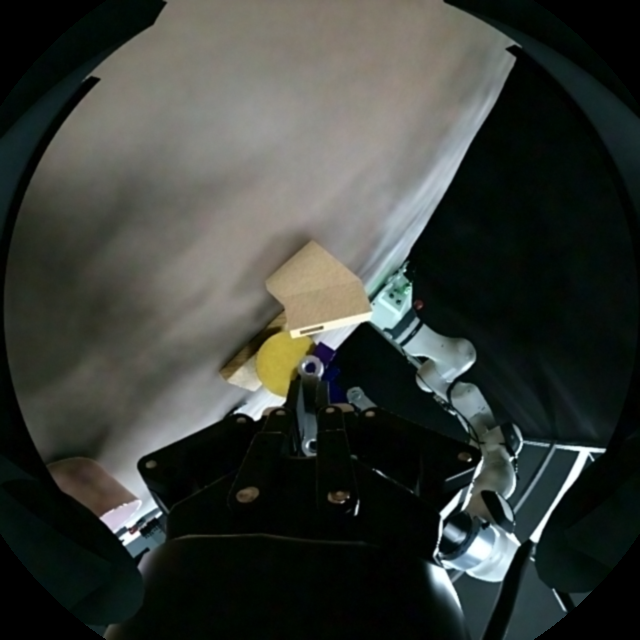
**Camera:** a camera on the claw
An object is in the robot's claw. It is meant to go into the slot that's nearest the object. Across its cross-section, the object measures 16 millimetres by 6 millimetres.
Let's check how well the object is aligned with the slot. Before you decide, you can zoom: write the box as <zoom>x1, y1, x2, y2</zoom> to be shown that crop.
<zoom>190, 280, 380, 470</zoom>
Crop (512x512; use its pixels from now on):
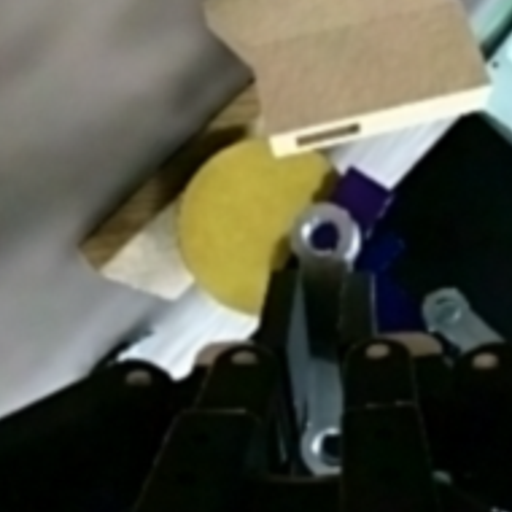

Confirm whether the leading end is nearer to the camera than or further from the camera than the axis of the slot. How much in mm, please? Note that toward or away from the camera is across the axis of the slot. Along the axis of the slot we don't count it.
Nearer, 7.0 mm

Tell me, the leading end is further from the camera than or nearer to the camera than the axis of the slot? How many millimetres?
Nearer, 7.0 mm

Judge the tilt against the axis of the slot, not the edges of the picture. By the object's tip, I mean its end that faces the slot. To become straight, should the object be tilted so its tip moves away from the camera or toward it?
It should be tilted so its tip moves away from the camera.

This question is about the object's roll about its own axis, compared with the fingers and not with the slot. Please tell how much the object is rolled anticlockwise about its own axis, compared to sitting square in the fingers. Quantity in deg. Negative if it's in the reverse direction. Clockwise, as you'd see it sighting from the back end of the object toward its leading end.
10

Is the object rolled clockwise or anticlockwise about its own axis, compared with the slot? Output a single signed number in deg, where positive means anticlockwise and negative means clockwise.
12

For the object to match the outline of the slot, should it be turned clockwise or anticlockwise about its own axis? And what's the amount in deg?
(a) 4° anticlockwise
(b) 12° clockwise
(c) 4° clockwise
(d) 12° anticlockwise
b

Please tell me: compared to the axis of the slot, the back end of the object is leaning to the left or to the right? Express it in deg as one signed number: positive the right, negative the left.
-11

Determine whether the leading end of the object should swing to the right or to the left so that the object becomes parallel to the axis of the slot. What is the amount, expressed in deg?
Left, 11°

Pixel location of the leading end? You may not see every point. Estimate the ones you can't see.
(323, 204)

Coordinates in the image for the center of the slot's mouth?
(328, 135)

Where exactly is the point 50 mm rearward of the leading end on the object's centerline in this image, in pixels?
(333, 408)

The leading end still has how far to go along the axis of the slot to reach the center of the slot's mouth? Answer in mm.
20.3 mm

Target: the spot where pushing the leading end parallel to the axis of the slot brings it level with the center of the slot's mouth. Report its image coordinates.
(305, 130)

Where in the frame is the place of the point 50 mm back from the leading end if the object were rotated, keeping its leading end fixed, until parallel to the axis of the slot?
(374, 405)

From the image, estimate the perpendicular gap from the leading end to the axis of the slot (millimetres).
8.9 mm
